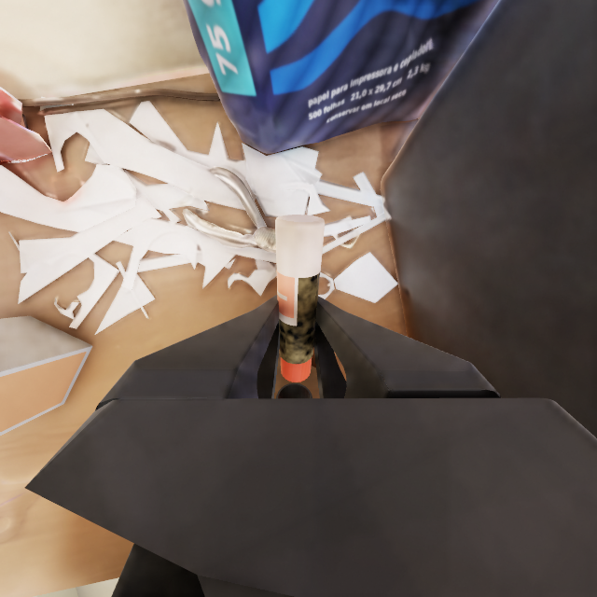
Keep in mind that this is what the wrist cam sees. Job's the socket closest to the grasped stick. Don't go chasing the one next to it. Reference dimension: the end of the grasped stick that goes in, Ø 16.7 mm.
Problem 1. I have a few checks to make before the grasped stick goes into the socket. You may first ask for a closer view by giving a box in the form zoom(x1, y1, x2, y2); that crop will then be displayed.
zoom(210, 270, 390, 450)
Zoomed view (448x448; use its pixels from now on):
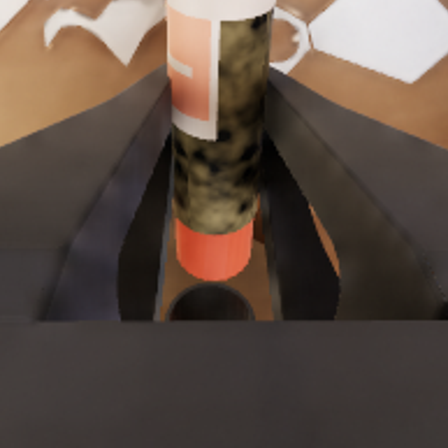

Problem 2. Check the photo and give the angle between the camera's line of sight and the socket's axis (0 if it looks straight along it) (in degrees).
34

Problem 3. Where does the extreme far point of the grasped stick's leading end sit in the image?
[214, 223]

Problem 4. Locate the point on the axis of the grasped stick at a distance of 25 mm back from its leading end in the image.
[216, 167]

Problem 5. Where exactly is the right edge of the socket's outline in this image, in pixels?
[251, 322]

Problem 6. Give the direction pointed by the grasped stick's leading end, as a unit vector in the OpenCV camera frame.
[-0.03, 0.86, 0.51]

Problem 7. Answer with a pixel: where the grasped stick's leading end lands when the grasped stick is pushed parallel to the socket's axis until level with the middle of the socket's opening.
[211, 313]

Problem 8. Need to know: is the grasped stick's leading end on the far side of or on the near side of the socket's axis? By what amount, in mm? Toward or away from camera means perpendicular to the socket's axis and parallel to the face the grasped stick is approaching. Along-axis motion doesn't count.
2.3 mm to the far side

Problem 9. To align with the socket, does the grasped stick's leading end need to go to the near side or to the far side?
near side

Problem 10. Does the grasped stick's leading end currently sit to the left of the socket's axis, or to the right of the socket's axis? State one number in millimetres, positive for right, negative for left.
0.3

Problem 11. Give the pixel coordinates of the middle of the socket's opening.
[210, 321]

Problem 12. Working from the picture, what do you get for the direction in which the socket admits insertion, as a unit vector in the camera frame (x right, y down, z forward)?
[-0.03, 0.86, 0.51]

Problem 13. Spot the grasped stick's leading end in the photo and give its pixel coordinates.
[213, 251]

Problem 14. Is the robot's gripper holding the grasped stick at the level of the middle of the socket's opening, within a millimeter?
no
